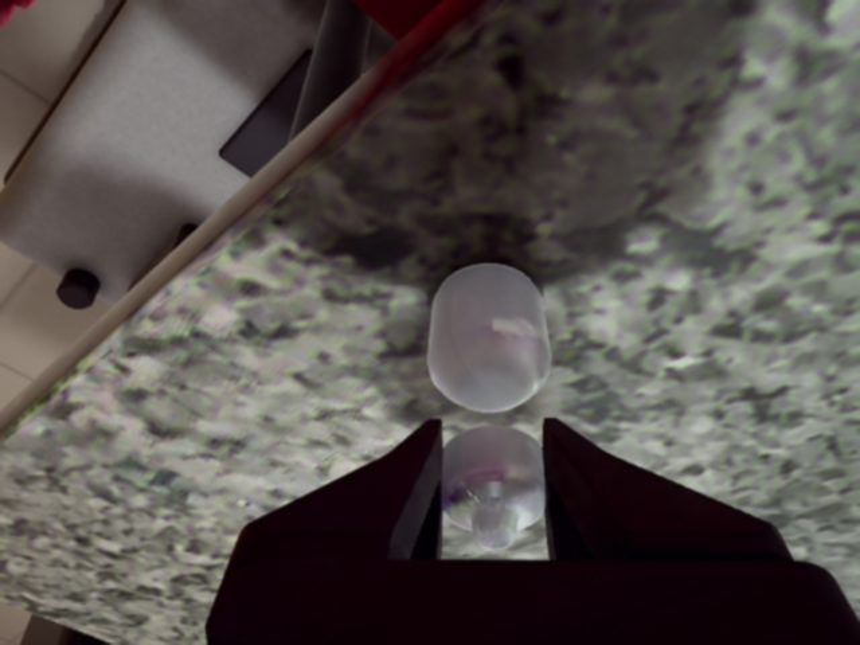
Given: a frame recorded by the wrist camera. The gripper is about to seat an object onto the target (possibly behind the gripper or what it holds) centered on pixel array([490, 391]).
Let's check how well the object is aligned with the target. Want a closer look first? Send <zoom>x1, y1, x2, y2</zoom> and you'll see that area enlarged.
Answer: <zoom>390, 370, 640, 620</zoom>
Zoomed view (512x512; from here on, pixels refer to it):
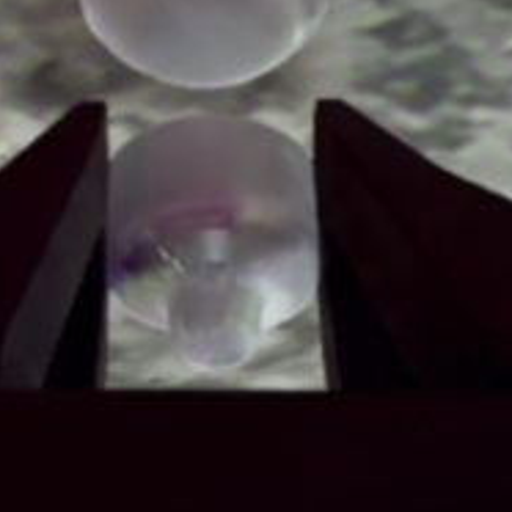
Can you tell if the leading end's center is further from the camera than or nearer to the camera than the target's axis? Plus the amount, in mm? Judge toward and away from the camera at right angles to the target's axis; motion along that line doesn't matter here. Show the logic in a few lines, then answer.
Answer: Leading end at [210, 178], target at [205, 45]
Gap along the axis ≈ 17.2 mm
Pushed straight on, it lands at [206, 55]
Its miss has a component of 9.6 px further from the camera
Scale that way ≈ 5.74 px/mm
Offset = 9.6 / 5.74 = 1.7 mm
Final answer: further, 1.7 mm
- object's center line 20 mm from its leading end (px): [215, 343]
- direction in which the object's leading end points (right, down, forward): [0.03, -0.69, 0.72]
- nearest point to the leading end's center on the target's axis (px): [209, 168]
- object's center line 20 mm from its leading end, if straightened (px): [215, 344]
